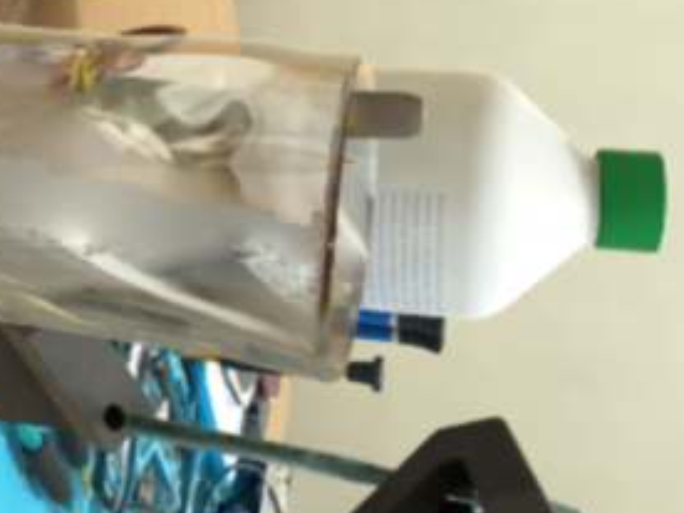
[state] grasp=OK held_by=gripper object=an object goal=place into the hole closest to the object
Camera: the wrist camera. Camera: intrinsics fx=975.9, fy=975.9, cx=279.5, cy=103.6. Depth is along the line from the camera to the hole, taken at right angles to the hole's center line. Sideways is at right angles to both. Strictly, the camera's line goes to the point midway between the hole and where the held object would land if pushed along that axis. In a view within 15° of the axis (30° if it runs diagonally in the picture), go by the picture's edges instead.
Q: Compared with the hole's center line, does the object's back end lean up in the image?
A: Yes

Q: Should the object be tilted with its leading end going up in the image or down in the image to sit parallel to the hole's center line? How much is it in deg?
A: 8.6° up

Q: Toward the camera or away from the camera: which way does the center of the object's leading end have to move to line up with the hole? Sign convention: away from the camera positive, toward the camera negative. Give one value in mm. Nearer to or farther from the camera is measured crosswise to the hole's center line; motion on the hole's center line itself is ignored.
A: -4

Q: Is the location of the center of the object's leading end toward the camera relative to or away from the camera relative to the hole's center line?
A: Away

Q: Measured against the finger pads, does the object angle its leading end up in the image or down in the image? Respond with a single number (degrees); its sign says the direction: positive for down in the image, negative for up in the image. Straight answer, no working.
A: -0.6
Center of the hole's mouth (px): (114, 417)
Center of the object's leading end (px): (130, 423)
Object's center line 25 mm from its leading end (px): (178, 435)
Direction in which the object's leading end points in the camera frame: [-0.62, 0.13, 0.78]
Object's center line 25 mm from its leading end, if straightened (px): (175, 450)
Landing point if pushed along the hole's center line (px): (127, 421)
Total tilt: 9.0°
